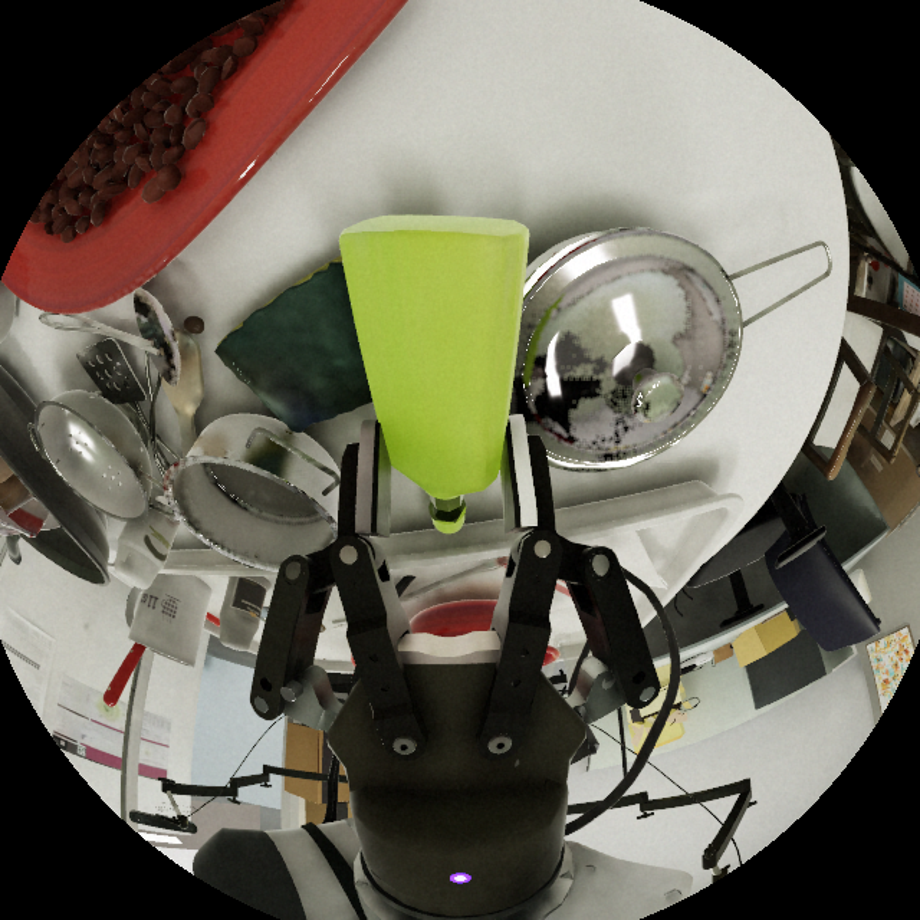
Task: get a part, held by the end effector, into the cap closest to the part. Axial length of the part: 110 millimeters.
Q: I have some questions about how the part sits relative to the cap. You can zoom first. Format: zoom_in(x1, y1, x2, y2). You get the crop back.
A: zoom_in(350, 410, 540, 600)
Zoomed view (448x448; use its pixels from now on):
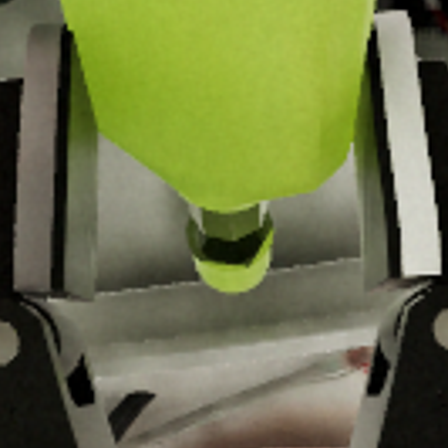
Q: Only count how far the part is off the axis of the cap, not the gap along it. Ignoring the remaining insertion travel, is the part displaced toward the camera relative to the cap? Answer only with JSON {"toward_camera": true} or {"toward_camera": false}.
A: {"toward_camera": true}
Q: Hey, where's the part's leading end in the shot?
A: [228, 207]
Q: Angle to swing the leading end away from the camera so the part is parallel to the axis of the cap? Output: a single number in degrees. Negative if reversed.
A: 6
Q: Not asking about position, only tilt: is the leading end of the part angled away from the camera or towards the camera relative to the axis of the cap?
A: towards
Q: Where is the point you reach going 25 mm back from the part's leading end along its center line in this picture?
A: [223, 124]
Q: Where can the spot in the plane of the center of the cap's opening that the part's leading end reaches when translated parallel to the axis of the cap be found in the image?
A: [235, 266]
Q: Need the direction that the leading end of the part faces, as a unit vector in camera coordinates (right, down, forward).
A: [0.01, 0.62, 0.79]
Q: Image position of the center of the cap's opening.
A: [229, 230]
